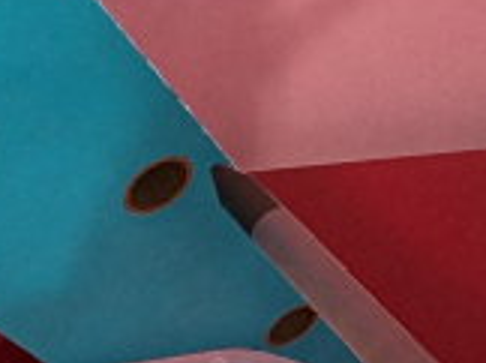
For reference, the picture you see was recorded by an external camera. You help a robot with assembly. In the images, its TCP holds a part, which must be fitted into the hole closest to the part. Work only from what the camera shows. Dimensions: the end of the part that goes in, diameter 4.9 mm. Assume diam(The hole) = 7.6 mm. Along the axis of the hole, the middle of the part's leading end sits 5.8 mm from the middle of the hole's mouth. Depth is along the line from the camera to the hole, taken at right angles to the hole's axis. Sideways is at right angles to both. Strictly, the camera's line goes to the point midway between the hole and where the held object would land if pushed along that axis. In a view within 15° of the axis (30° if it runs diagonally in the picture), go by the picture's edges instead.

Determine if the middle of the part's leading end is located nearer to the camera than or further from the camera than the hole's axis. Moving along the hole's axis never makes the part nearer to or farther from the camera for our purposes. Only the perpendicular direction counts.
nearer
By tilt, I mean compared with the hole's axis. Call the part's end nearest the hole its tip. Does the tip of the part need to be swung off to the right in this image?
Yes.
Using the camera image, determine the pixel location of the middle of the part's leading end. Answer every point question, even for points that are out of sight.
(214, 167)
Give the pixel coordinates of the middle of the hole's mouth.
(158, 185)
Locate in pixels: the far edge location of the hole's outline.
(169, 199)
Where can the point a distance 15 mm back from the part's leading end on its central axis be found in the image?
(308, 266)
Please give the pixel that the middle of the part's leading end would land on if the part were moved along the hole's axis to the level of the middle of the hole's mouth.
(185, 130)
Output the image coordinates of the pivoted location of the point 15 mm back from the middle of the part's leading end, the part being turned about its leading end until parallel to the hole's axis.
(301, 274)
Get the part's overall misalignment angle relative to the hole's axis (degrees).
4.1
